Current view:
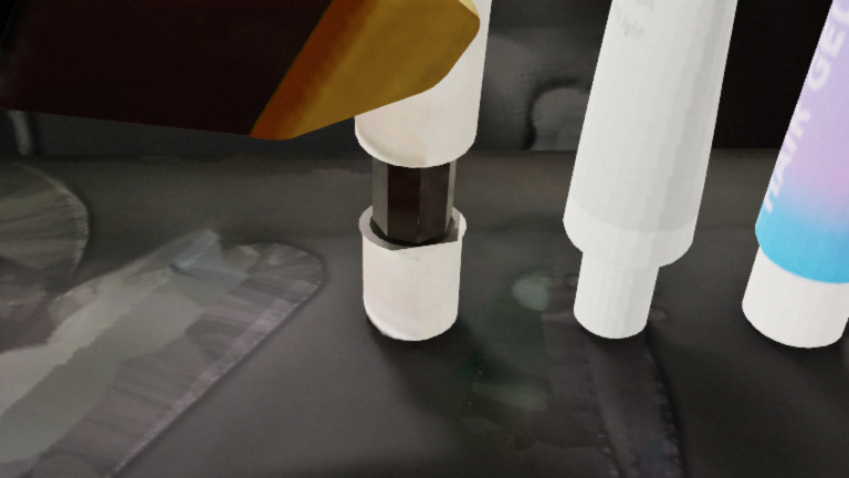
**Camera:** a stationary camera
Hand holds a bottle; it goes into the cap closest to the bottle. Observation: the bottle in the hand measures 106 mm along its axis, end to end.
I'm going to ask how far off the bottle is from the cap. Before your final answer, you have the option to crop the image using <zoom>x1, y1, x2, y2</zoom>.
<zoom>260, 40, 520, 300</zoom>
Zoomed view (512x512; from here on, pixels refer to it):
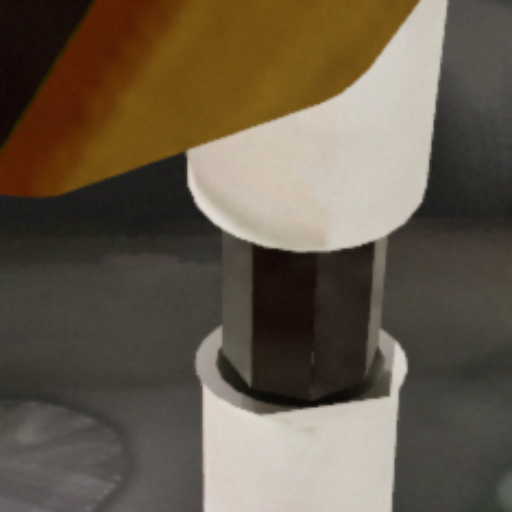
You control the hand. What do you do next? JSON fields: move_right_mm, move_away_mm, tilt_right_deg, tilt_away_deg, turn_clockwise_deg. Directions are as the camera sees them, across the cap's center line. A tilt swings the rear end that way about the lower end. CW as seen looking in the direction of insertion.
{"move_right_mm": 0.0, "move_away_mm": 0.0, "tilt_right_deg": 0, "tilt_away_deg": 9, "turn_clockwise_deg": 0}
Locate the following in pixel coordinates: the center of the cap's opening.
(300, 362)
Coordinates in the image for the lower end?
(301, 347)
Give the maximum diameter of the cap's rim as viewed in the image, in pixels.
167 px
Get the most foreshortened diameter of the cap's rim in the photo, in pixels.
90 px
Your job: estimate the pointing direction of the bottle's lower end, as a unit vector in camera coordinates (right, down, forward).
[-0.03, 0.74, 0.67]
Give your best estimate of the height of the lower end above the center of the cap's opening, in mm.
1.9 mm
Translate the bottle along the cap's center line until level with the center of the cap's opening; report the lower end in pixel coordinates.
(300, 362)
